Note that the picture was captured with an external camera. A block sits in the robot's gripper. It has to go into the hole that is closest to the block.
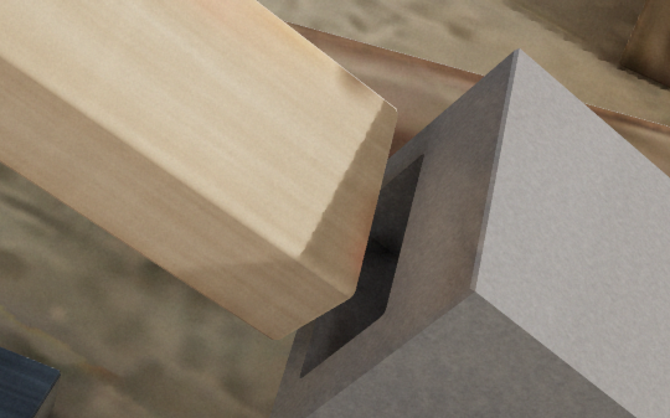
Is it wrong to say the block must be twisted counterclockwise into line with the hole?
No
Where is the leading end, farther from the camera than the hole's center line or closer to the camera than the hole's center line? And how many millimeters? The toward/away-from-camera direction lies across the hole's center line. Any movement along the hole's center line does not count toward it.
5.0 mm farther
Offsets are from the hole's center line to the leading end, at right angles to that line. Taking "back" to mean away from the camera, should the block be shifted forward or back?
forward
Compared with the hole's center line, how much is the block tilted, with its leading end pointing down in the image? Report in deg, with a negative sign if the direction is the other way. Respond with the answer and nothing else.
-2
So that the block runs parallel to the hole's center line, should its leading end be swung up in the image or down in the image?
down
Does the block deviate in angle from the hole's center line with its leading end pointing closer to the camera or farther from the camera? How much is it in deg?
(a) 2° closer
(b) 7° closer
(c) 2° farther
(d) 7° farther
d
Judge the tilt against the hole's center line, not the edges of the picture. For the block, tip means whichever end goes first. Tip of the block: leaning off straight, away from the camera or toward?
Away
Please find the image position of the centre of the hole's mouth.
x=364, y=261
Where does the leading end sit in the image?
x=340, y=224
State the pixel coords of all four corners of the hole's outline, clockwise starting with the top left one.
x=346, y=217, x=425, y=151, x=384, y=314, x=298, y=381
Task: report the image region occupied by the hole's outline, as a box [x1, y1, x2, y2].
[298, 151, 425, 381]
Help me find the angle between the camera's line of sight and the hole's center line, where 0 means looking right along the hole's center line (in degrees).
72
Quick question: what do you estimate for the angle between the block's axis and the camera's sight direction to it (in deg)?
67
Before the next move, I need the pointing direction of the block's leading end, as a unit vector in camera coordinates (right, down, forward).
[0.74, 0.53, 0.42]
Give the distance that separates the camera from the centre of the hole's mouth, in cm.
28.2 cm
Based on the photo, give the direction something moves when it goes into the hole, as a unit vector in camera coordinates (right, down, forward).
[0.75, 0.58, 0.32]
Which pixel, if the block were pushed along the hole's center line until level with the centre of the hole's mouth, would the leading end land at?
x=366, y=244
